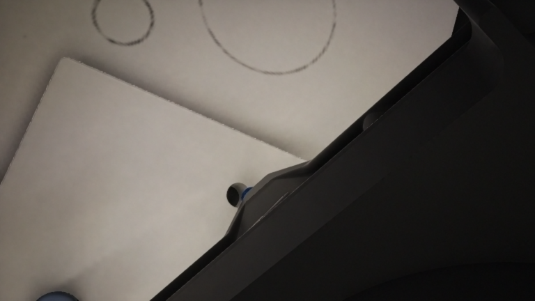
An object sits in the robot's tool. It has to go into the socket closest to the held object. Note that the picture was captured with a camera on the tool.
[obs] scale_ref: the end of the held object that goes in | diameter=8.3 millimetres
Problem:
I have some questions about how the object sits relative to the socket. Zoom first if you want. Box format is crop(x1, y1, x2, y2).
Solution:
crop(190, 150, 290, 250)
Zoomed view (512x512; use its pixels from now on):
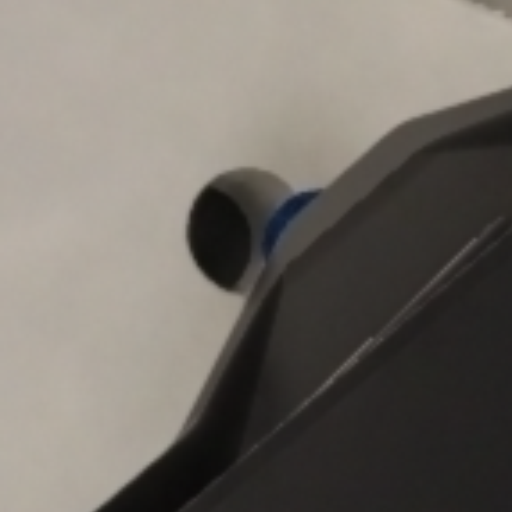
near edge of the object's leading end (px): (260, 257)
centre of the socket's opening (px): (249, 231)
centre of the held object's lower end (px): (316, 246)
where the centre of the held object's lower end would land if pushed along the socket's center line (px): (293, 250)
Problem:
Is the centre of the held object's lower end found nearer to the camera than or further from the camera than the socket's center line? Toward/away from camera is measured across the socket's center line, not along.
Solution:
further
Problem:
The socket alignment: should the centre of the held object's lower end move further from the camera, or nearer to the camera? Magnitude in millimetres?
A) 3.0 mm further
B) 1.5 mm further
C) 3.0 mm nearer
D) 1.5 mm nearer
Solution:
C
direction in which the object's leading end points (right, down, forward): [-0.31, -0.01, 0.95]
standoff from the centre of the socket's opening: 5.1 mm
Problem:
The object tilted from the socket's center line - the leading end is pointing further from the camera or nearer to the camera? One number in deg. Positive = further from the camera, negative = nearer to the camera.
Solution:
3
